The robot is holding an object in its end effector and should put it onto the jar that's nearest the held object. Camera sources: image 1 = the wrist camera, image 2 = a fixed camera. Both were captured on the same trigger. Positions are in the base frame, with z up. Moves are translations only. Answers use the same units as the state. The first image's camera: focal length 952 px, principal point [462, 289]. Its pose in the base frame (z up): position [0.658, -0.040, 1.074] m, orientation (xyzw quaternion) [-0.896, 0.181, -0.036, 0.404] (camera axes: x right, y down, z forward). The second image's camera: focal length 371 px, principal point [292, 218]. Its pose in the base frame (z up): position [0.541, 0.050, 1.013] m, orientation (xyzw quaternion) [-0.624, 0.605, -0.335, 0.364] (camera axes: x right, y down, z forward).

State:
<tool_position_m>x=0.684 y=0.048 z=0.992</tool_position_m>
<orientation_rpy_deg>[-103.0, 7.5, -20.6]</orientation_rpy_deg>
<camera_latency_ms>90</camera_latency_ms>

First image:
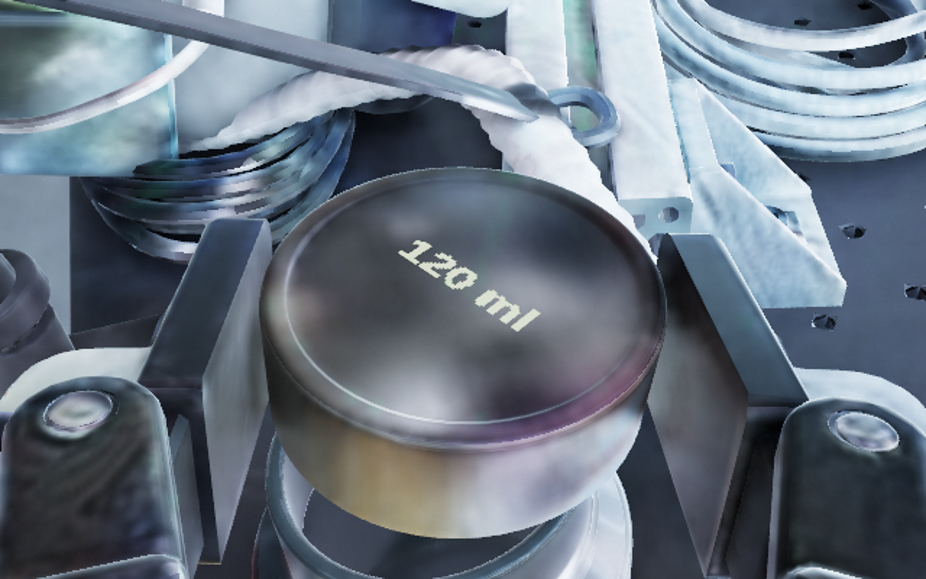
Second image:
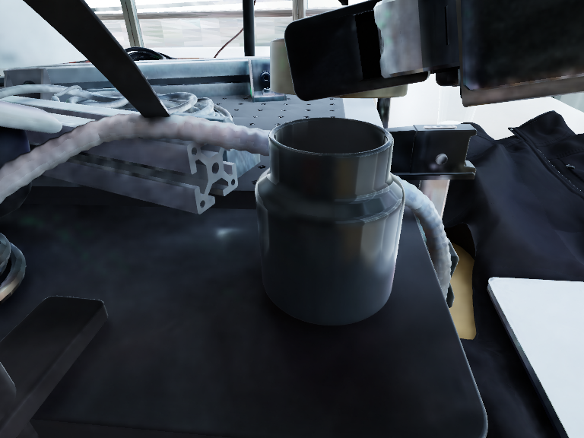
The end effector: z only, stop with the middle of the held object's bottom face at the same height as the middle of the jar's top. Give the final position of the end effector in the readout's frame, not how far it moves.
x=0.684 y=0.048 z=0.979
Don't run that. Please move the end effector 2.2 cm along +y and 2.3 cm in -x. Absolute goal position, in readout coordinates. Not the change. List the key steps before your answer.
Now at x=0.684 y=0.048 z=0.992
Move by x=-0.023 y=0.022 z=0.000
x: 0.684 - 0.023 = 0.661
y: 0.048 + 0.022 = 0.070
z: 0.992 + 0.000 = 0.992
So: x=0.661 y=0.070 z=0.992
